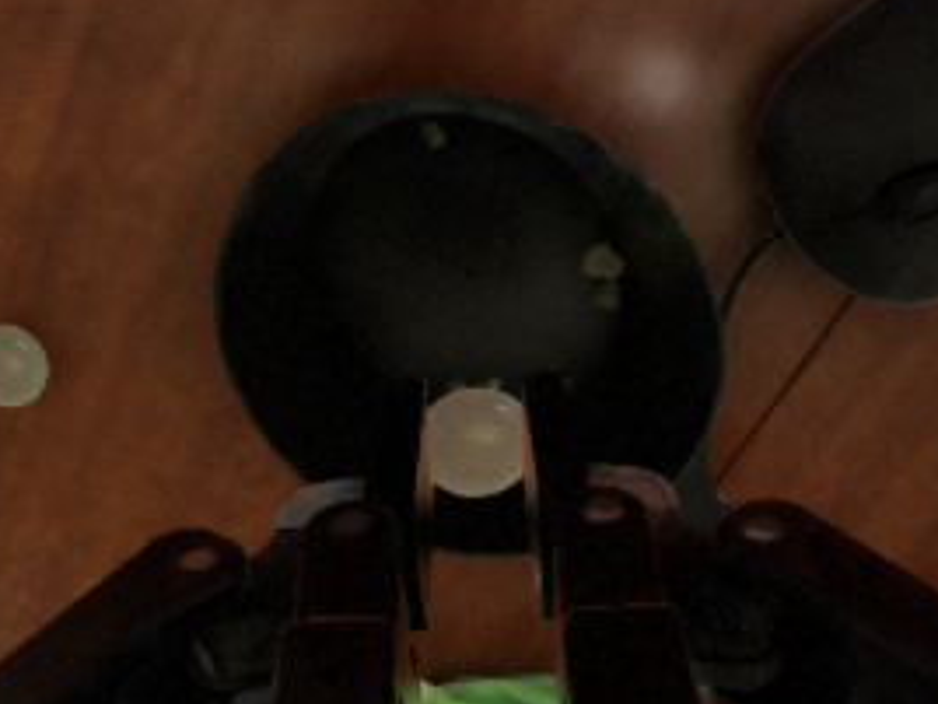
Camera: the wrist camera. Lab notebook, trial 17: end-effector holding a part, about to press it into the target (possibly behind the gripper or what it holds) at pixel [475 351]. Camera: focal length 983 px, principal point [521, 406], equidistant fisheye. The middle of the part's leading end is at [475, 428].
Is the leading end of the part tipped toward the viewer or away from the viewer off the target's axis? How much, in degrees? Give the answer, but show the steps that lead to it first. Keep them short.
If it were straight, the part would be seen about 30° from end-on
It's seen about 36° from end-on
Its back end leans 36 - 30 = 6° away from the viewer, so its leading end points toward the viewer
So: Toward, 6 degrees
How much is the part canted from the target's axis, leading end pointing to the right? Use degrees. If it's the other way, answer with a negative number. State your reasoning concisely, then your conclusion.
Leading end at [475, 428]
10 mm back along its center line: [477, 465]
If it were straight, that would be at [476, 460]
The difference has a component of 0.1 px to the right
At about 6.37 px/mm, that's 0.1 / 6.37 = 0.0 mm
Its back end leans asin(0.0 / 10) = 0° that way
So: 0
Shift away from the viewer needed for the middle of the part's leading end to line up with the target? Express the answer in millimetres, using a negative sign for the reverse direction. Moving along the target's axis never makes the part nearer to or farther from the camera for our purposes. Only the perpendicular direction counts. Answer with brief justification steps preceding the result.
Leading end at [475, 428], target at [475, 351]
Gap along the axis ≈ 8.2 mm
Pushed straight in, it lands at [474, 404]
Its miss has a component of 52.3 px away from the viewer
Scale that way ≈ 5.22 px/mm
Offset = 52.3 / 5.22 = 10.0 mm
So: -10.0
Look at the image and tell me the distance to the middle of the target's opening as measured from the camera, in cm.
16.5 cm
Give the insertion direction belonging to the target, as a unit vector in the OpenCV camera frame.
[-0.07, -0.48, 0.87]
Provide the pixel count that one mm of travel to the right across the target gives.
6.0
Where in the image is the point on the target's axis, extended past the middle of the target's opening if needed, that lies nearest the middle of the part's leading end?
[477, 373]
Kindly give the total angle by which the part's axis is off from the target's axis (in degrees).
6 degrees
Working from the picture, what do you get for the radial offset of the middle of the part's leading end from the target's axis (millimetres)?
10.0 mm
